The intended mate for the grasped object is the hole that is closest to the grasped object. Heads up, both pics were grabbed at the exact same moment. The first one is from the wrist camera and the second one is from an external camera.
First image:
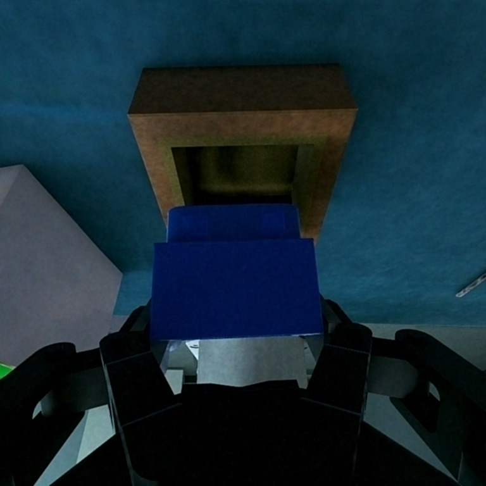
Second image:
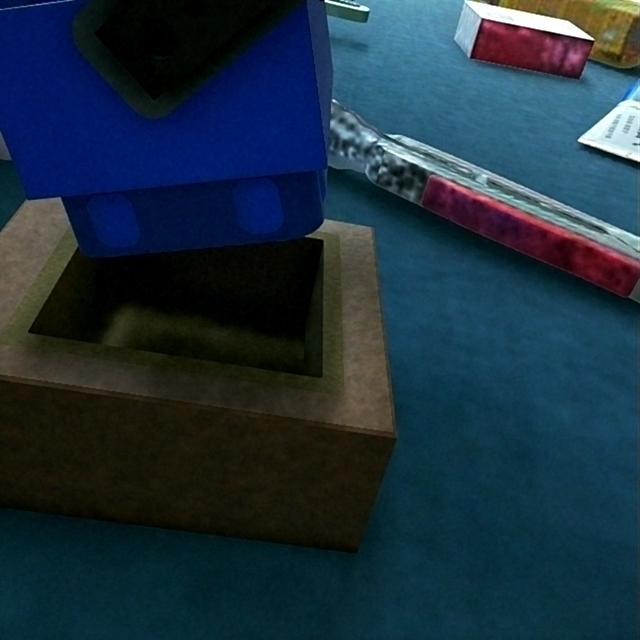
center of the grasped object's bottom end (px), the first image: (233, 227)
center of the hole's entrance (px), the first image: (243, 196)
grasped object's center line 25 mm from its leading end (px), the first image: (235, 275)
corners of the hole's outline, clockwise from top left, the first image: (170, 147), (314, 143), (296, 231), (191, 234)
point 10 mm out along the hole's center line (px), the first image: (243, 209)
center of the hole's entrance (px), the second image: (199, 278)
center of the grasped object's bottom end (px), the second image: (215, 192)
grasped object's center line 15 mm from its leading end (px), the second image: (201, 136)
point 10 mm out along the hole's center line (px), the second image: (203, 246)
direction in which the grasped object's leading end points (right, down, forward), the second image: [0.13, 0.80, 0.58]
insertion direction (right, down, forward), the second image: [-0.19, 0.80, 0.56]
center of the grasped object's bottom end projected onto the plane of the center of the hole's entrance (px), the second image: (206, 268)
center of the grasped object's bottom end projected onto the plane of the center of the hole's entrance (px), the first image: (233, 195)

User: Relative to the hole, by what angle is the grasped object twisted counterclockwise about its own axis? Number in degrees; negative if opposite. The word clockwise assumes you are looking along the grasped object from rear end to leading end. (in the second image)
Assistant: -1

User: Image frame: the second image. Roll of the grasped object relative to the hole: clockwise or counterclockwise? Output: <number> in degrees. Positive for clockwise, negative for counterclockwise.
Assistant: 1

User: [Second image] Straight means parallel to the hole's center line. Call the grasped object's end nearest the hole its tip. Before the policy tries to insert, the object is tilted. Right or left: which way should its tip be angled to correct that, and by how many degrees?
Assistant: Left, 18 degrees

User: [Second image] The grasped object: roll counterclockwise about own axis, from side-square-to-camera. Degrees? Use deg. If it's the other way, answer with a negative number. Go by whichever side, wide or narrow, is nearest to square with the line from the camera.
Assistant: -14

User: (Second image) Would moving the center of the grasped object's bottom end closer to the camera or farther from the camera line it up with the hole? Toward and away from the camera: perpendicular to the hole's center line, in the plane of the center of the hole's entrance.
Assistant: closer

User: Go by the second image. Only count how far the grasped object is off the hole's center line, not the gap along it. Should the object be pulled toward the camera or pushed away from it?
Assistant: pulled

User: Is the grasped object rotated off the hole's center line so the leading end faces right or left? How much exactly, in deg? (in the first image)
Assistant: 1° left

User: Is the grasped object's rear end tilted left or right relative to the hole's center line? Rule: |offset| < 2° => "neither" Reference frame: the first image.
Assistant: neither
